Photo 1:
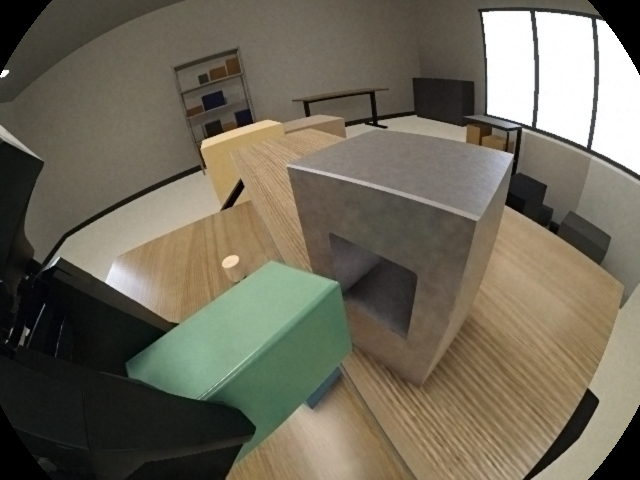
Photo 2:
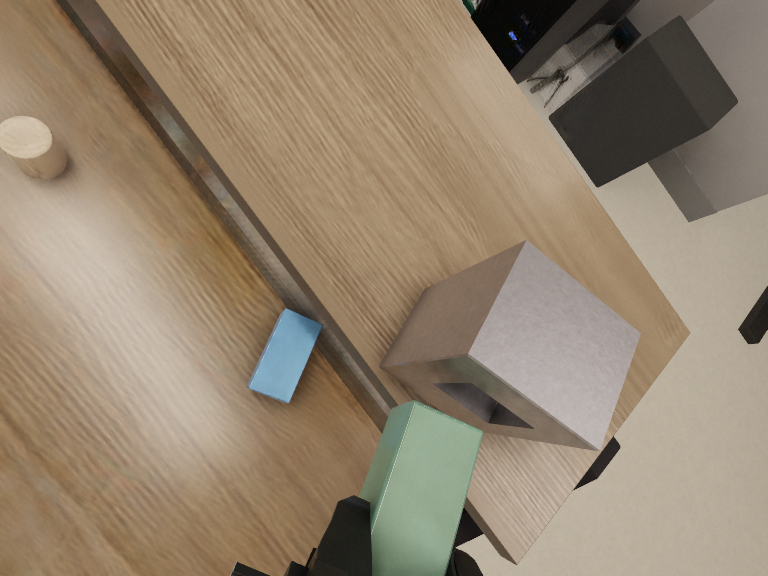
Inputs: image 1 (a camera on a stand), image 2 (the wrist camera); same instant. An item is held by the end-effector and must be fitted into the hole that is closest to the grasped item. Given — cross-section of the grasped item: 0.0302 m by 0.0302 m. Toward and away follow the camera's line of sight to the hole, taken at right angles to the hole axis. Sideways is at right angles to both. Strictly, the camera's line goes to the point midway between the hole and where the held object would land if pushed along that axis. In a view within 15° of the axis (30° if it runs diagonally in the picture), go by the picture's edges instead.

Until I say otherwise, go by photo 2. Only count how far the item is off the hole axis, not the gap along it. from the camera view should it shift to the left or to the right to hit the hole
to the right
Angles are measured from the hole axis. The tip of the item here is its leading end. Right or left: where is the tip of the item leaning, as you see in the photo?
left
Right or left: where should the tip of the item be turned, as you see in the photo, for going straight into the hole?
right
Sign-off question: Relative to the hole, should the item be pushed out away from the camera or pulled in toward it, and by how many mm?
Out away from the camera, 2.3 mm
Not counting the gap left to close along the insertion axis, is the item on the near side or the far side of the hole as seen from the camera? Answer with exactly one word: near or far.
near
